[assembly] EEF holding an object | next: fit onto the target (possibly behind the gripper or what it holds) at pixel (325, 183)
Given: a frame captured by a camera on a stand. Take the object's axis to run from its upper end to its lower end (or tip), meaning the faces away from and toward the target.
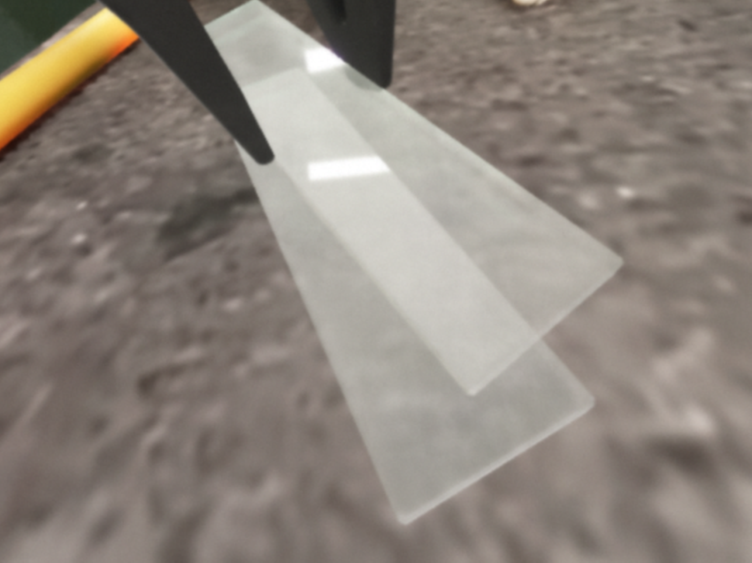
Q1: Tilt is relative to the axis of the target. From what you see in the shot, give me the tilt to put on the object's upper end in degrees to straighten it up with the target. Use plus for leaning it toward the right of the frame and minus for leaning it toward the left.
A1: 4°
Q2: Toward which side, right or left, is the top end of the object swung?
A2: left
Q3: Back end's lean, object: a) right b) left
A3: b
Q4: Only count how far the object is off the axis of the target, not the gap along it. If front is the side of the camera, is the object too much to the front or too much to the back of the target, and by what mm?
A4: Too much to the back, 9.9 mm.
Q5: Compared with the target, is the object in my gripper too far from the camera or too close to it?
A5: It's too far from the camera.
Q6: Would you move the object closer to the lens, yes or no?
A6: Yes
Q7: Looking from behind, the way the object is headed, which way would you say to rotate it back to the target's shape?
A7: Clockwise.
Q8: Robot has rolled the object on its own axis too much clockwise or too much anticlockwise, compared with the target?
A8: anticlockwise
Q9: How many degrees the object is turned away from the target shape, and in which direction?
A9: 9° counterclockwise
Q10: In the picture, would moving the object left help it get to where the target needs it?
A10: Yes
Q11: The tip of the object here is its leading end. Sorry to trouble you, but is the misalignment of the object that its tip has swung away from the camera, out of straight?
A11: Yes
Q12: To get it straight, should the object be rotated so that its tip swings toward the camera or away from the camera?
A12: Toward the camera
